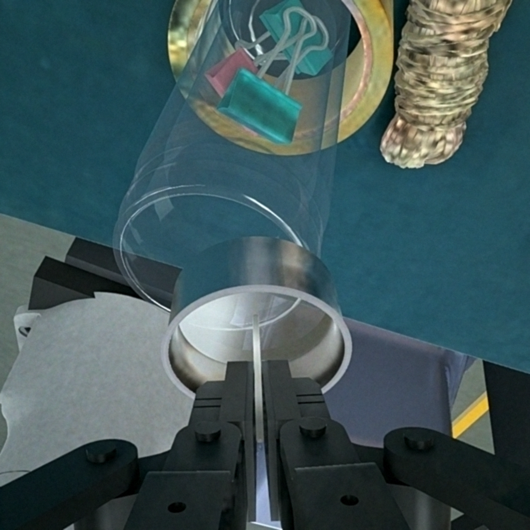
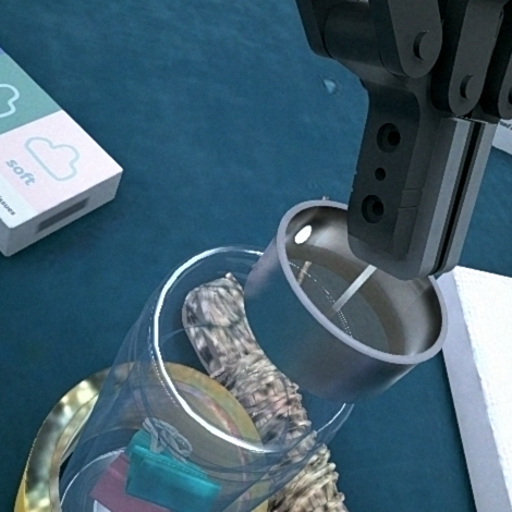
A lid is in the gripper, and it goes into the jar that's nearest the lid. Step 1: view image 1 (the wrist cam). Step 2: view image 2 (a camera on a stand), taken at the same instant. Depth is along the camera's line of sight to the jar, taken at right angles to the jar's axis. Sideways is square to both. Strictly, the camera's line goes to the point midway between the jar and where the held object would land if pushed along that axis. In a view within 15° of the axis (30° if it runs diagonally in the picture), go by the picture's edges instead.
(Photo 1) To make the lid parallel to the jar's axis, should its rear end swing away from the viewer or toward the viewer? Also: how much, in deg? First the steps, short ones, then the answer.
Leading end at (254, 299)
30 mm back along its center line: (257, 381)
If it were straight, that would be at (236, 386)
The difference has a component of 7.4 px toward the viewer
At about 2.18 px/mm, that's 7.4 / 2.18 = 3.4 mm
Its rear end leans asin(3.4 / 30) = 7° that way, so its leading end points away from the viewer
Answer: 7° away
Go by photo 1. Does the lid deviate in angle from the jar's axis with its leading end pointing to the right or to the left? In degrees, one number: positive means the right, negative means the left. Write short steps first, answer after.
Leading end at (254, 299)
30 mm back along its center line: (257, 381)
If it were straight, that would be at (236, 386)
The difference has a component of 18.9 px to the right
At about 3.88 px/mm, that's 18.9 / 3.88 = 4.9 mm
Its rear end leans asin(4.9 / 30) = 9° that way, so its leading end points to the left
Answer: -9
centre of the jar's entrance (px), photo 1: (211, 267)
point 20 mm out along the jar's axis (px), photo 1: (197, 318)
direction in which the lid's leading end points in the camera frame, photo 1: [-0.04, -0.65, 0.76]
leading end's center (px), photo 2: (321, 323)
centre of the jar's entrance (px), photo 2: (261, 338)
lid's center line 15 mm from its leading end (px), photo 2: (351, 289)
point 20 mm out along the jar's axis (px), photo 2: (290, 301)
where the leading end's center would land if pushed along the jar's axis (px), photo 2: (309, 336)
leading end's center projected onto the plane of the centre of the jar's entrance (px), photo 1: (259, 280)
